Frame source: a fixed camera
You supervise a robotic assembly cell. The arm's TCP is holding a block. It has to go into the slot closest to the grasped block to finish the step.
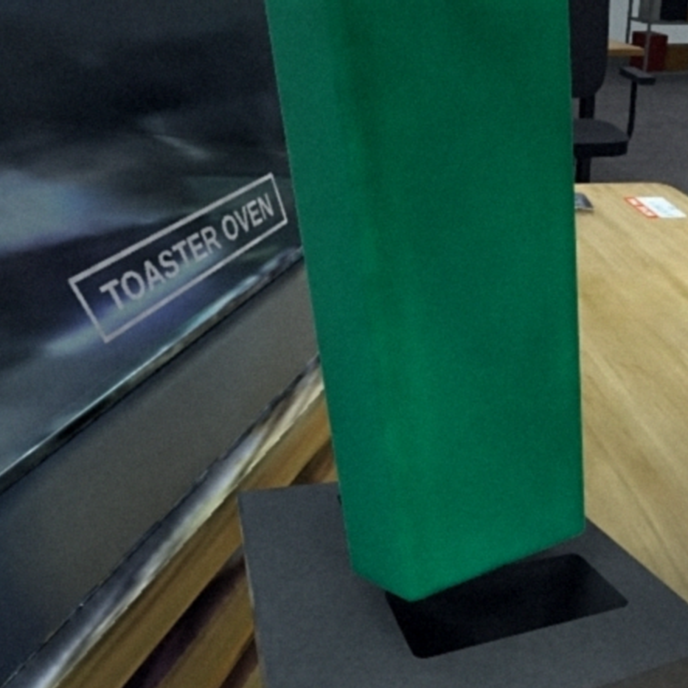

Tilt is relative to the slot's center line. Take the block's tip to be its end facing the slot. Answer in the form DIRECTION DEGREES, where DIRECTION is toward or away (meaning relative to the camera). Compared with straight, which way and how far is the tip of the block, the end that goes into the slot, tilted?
toward 9

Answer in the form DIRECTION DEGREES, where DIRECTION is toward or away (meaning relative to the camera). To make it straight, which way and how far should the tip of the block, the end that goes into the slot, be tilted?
away 9

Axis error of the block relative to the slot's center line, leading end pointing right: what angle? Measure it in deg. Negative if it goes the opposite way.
8

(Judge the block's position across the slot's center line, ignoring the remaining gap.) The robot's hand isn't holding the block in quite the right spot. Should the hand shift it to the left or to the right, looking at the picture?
It should shift it to the right.

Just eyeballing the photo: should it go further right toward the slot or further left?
It should go further right.

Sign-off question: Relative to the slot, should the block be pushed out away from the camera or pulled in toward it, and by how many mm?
In toward the camera, 1.6 mm

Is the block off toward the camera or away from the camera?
away from the camera

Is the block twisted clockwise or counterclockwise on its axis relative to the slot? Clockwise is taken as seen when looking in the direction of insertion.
Counterclockwise

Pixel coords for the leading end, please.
(477, 553)

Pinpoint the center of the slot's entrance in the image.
(509, 597)

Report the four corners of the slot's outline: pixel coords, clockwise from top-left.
(381, 590), (577, 552), (632, 604), (415, 661)

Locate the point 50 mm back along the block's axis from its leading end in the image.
(440, 131)

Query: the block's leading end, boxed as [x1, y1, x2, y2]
[348, 515, 589, 608]

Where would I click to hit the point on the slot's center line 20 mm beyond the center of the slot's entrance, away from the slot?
(521, 462)

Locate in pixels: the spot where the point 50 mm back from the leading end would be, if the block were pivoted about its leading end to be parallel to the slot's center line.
(502, 118)

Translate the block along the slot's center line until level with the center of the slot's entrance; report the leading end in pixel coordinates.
(475, 589)

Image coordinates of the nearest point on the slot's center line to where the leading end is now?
(512, 561)

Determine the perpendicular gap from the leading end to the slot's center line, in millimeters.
5.0 mm
